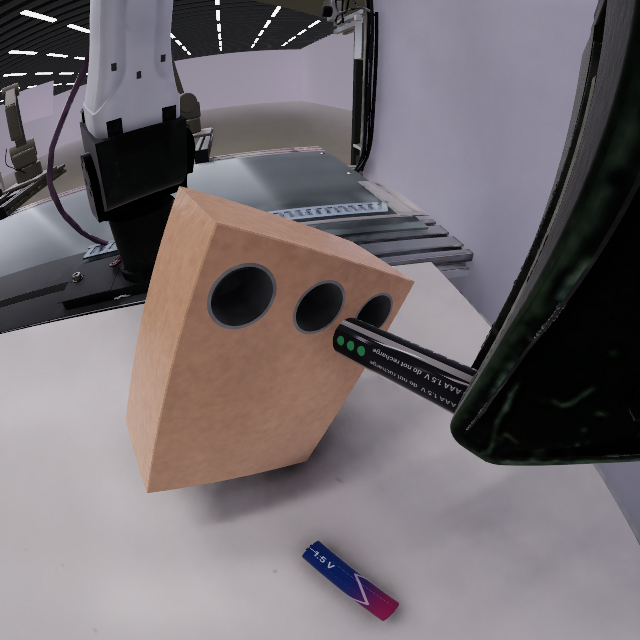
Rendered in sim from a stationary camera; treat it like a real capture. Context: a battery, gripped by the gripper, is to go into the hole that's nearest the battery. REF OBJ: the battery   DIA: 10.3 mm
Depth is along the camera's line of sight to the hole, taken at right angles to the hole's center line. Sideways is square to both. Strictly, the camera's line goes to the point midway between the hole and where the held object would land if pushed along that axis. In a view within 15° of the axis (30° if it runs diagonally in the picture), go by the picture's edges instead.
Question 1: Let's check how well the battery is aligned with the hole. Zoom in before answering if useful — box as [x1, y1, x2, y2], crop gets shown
[250, 220, 500, 470]
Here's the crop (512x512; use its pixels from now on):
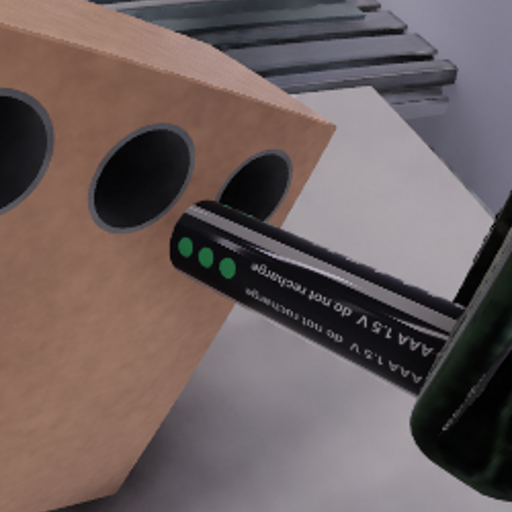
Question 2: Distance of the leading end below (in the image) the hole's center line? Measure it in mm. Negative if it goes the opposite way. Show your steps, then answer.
Leading end at [195, 236], hole at [143, 180]
Gap along the axis ≈ 12.8 mm
Pushed straight in, it lands at [141, 184]
Its miss has a component of 4.9 px down in the image
Scale that way ≈ 7.14 px/mm
Offset = 4.9 / 7.14 = 0.7 mm
Answer: 0.7
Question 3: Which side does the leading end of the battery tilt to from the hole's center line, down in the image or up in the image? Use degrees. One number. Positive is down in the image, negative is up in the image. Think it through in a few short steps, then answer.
Leading end at [195, 236]
30 mm back along its center line: [395, 331]
If it were straight, that would be at [362, 394]
The difference has a component of 66.6 px up in the image
At about 9.53 px/mm, that's 66.6 / 9.53 = 7.0 mm
Its back end leans asin(7.0 / 30) = 13° that way, so its leading end points down in the image
Answer: 13
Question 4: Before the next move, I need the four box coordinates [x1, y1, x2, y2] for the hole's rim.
[94, 129, 190, 228]
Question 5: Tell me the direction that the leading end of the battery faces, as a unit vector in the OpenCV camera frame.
[-0.64, -0.30, 0.71]
